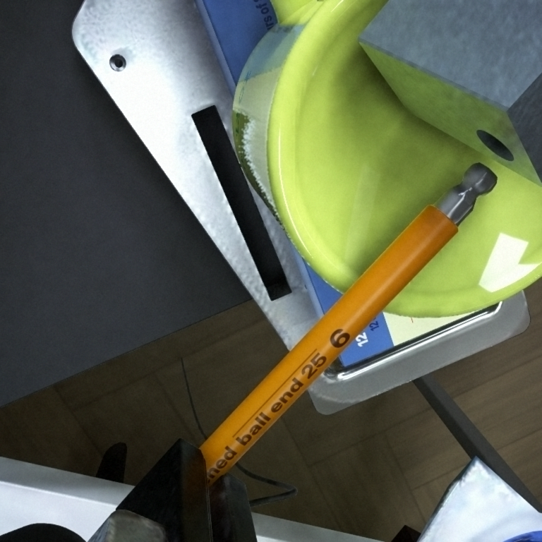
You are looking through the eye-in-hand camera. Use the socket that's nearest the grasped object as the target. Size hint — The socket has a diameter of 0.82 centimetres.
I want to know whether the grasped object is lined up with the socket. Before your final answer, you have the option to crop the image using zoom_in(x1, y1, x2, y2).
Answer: zoom_in(322, 80, 542, 300)
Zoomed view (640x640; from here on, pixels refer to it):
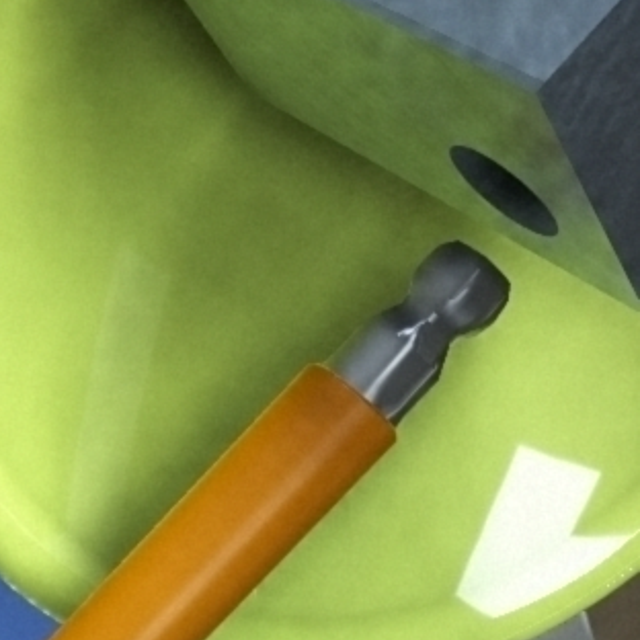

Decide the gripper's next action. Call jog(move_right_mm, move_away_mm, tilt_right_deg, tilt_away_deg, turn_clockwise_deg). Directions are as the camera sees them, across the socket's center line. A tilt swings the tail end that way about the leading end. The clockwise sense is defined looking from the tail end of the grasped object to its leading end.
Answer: jog(-2.2, -6.9, 1, 0, 0)
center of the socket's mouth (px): x=503, y=191
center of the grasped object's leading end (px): x=483, y=264
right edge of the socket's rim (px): x=556, y=235
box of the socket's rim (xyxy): [449, 145, 558, 236]
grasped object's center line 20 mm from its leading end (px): x=265, y=492
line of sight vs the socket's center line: 75 deg
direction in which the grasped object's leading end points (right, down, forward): [0.67, -0.73, -0.15]
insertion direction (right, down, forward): [0.66, -0.74, -0.15]
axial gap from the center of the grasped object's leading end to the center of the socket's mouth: 0.24 cm
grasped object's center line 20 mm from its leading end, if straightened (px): x=269, y=495
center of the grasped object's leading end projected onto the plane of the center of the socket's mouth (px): x=510, y=235
